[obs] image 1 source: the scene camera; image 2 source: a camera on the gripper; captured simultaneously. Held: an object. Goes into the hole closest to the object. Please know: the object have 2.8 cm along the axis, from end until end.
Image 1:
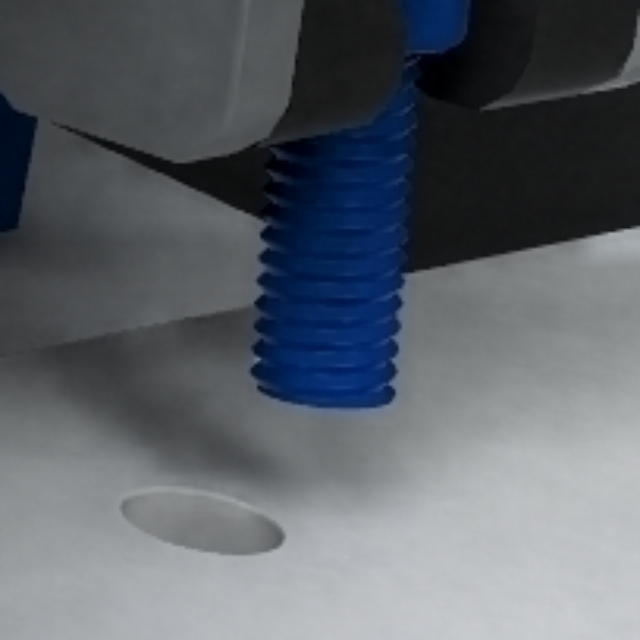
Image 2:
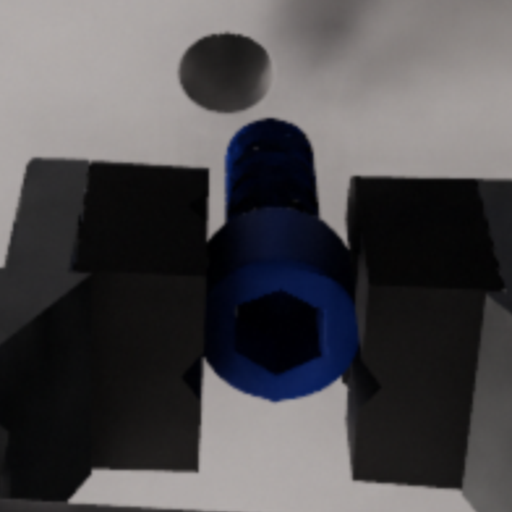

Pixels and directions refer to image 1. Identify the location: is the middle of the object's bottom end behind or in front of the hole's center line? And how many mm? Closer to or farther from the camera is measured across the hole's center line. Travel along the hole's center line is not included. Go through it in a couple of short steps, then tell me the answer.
Image 1: leading end at (322, 390), hole at (203, 519)
Image 2: leading end at (269, 155), hole at (226, 73)
Let g be the gap along the axis, d the offset away from image 1's camera, and s the offset to the right in image 1
s ≈ 5.0 mm
In image 1 it looks 8.3 mm out along the axis: 0.94 g + 0.35 d = 8.3
In image 2 it looks 4.1 mm across the axis (right is positive): 0.82 d + 0.57 s = 4.1
Solving: g = 8.3 mm, d = 1.5 mm
=> 1.5 mm behind
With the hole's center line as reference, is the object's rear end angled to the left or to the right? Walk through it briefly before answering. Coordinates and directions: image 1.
Leading end at (322, 390)
10 mm back along its center line: (335, 214)
If it were straight, that would be at (357, 221)
The difference has a component of 22.7 px to the left
At about 18.37 px/mm, that's 22.7 / 18.37 = 1.2 mm
Its rear end leans asin(1.2 / 10) = 7° that way, so its leading end points to the right
=> Left
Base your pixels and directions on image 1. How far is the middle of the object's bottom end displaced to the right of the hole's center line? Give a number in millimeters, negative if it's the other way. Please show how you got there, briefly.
Leading end at (322, 390), hole at (203, 519)
Gap along the axis ≈ 8.4 mm
Pushed straight in, it lands at (293, 529)
Its miss has a component of 90.6 px to the right
Scale that way ≈ 18.1 px/mm
Offset = 90.6 / 18.1 = 5.0 mm
=> 5.0
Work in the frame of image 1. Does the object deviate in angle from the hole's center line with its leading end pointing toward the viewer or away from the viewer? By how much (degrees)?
5 deg toward
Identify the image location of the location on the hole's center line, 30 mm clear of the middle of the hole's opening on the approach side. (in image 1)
(306, 8)
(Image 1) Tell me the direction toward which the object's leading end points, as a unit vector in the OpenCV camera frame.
[-0.11, 0.94, 0.31]
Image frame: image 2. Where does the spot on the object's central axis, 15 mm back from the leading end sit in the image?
(273, 240)
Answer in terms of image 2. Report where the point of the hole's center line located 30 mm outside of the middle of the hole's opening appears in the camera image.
(224, 284)
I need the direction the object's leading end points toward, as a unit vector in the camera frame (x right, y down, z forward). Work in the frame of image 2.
[0.07, -0.32, 0.95]
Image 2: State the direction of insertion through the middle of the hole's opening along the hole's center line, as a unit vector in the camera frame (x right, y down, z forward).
[0.07, -0.46, 0.89]
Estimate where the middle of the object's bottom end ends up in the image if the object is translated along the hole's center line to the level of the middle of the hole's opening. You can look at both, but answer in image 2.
(267, 102)
